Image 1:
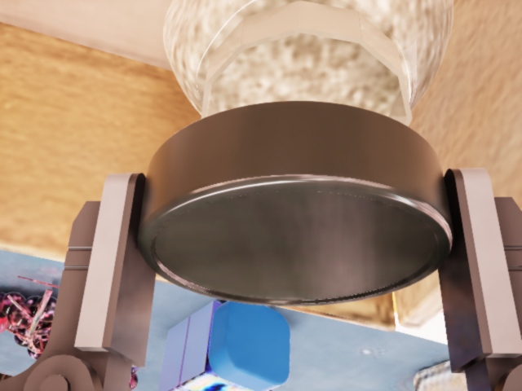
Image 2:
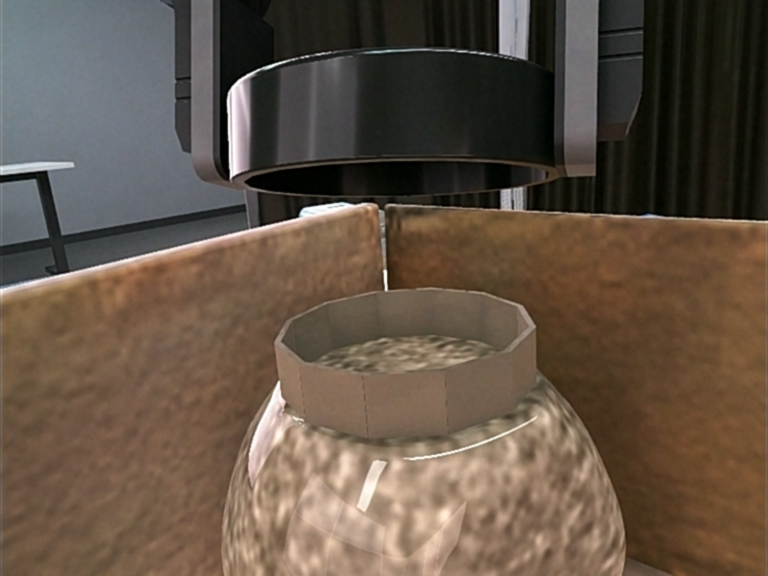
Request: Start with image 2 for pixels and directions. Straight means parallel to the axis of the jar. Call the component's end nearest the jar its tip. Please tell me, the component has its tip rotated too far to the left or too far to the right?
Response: Too far to the left.
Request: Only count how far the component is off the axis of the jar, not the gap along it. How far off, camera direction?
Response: 8 mm too close to the camera.
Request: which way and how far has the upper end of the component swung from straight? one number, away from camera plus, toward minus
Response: +12.6°
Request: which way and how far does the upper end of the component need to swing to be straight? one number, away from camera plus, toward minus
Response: -12.6°
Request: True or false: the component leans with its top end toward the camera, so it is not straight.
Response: False
